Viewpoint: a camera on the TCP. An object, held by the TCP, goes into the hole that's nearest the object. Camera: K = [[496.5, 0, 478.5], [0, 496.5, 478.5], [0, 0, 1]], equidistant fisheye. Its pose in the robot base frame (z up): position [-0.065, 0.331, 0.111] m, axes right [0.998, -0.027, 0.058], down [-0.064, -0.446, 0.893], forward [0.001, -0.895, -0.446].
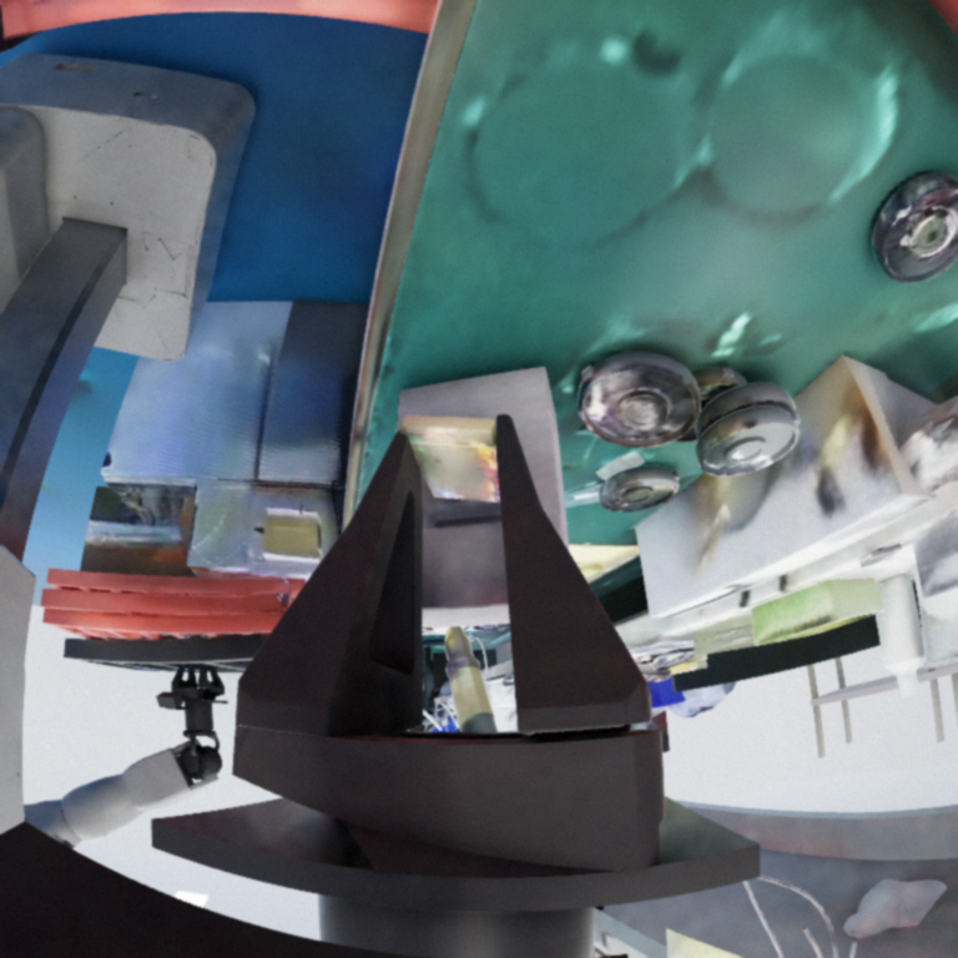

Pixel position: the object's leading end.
(473, 495)
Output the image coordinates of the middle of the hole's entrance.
(462, 513)
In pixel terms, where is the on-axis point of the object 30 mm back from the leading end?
(448, 431)
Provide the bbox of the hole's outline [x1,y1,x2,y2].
[420, 496, 506, 529]
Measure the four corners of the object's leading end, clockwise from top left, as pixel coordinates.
(437, 485), (514, 491), (511, 505), (433, 498)
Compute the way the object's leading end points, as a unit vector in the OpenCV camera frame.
[0.19, 0.55, 0.81]
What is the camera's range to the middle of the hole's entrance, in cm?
15.3 cm
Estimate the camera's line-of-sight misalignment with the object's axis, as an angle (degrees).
34 degrees
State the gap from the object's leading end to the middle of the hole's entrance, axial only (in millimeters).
6.7 mm
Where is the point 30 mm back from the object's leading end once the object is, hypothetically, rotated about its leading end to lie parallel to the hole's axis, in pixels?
(442, 446)
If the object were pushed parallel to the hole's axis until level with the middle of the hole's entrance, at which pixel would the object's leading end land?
(478, 503)
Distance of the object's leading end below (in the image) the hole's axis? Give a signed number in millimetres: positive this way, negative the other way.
-2.7
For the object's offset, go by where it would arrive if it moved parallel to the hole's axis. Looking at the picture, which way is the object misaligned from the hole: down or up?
Up
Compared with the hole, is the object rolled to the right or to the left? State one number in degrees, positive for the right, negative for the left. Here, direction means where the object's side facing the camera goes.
-11
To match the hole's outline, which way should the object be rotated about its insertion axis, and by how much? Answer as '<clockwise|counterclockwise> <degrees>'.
counterclockwise 11
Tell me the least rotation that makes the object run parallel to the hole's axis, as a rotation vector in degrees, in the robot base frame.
[8, 2, 3]
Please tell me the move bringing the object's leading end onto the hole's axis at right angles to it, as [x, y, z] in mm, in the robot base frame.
[-5.1, -1.1, 2.4]
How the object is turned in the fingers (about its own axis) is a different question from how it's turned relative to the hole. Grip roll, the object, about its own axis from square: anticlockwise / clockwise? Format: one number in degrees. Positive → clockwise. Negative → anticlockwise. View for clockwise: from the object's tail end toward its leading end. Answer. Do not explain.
12
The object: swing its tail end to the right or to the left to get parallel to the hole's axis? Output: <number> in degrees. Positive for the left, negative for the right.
3
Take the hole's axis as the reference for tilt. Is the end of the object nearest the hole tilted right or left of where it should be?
left
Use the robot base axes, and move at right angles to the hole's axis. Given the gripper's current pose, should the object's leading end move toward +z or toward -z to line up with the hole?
+z
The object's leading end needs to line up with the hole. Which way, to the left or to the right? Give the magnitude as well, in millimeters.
Left, 5.0 mm
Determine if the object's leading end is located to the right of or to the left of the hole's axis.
Right
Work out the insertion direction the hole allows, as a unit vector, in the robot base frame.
[0.22, -0.98, 0.00]
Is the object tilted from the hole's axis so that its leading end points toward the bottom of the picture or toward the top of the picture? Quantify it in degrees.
Down, 8 degrees
